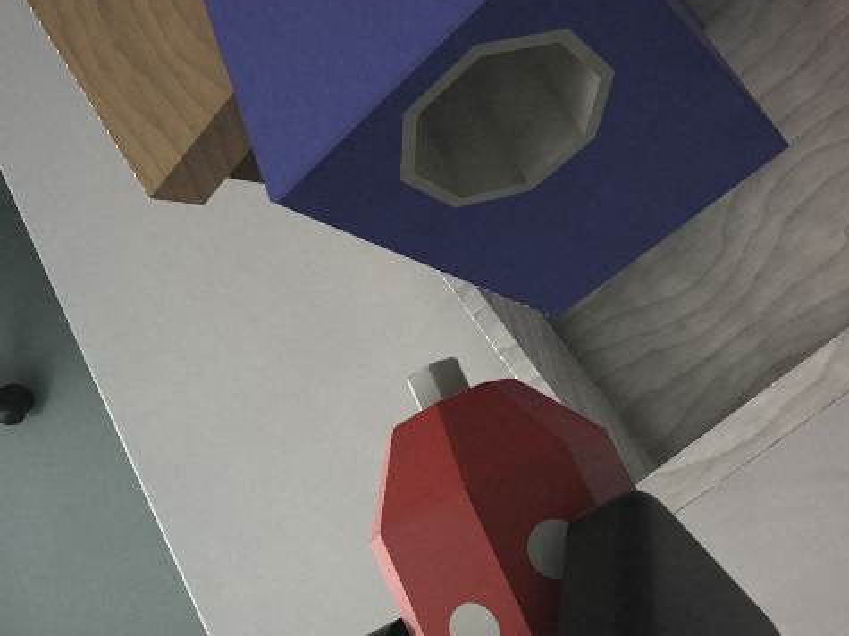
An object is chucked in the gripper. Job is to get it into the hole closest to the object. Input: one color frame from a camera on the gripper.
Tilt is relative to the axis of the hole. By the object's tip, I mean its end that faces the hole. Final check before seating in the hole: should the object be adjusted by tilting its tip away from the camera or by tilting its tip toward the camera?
It should be adjusted by tilting its tip 16° away from the camera.

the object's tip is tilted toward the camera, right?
yes

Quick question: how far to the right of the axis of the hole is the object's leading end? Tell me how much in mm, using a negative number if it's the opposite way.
-18.0

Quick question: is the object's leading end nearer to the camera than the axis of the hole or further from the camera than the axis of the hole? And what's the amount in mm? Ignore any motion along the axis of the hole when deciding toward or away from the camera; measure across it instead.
Nearer, 10.3 mm

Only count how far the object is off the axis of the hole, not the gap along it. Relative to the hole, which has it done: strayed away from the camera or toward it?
toward
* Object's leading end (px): (431,369)
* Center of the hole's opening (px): (506,126)
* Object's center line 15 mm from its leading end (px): (501,518)
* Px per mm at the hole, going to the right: 8.5
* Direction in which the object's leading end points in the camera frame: [-0.42, -0.88, 0.24]
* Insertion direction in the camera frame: [-0.35, -0.80, 0.49]
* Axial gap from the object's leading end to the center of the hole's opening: 30.4 mm
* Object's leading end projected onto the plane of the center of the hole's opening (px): (339,140)
